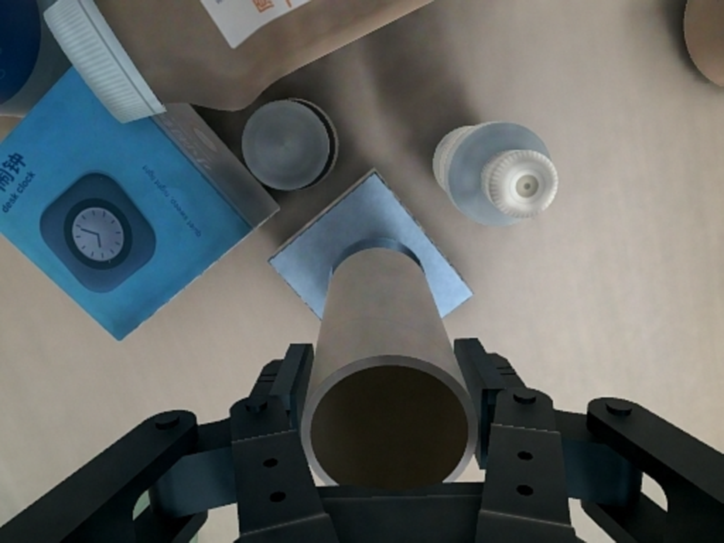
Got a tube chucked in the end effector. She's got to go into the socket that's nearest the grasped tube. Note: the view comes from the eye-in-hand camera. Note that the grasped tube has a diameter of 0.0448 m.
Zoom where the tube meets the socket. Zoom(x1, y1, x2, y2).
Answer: zoom(240, 170, 520, 450)
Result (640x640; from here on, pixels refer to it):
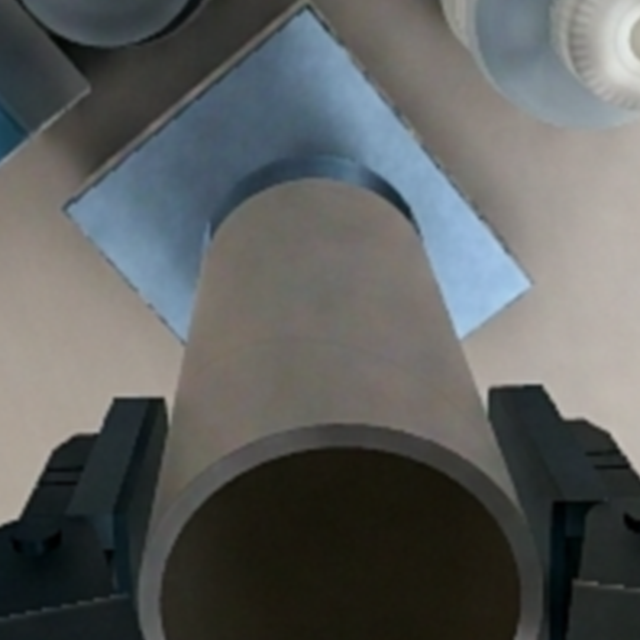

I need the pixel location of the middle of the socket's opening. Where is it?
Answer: [312, 264]

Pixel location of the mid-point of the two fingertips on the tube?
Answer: [330, 471]

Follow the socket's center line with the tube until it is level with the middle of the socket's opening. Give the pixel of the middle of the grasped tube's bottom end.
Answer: [314, 268]

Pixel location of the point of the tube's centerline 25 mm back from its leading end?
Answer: [319, 342]

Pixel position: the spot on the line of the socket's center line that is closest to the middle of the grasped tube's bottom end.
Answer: [313, 286]

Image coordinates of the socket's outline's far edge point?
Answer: [318, 369]

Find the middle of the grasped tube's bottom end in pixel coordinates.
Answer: [315, 290]

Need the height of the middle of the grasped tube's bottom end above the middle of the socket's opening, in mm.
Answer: 14.9 mm

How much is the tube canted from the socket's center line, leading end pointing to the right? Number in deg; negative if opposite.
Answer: -0.4

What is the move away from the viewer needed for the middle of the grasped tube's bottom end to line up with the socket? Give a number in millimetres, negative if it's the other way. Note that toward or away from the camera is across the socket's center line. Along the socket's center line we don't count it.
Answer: -0.8

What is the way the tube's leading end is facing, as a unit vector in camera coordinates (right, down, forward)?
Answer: [0.00, -0.31, 0.95]

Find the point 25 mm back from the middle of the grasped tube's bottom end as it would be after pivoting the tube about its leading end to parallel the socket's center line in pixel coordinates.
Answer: [318, 335]

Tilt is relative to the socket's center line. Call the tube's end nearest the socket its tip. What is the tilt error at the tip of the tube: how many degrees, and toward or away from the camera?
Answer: 3.1° toward the camera

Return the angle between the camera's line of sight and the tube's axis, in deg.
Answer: 20.9°

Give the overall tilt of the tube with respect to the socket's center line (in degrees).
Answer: 3.1°
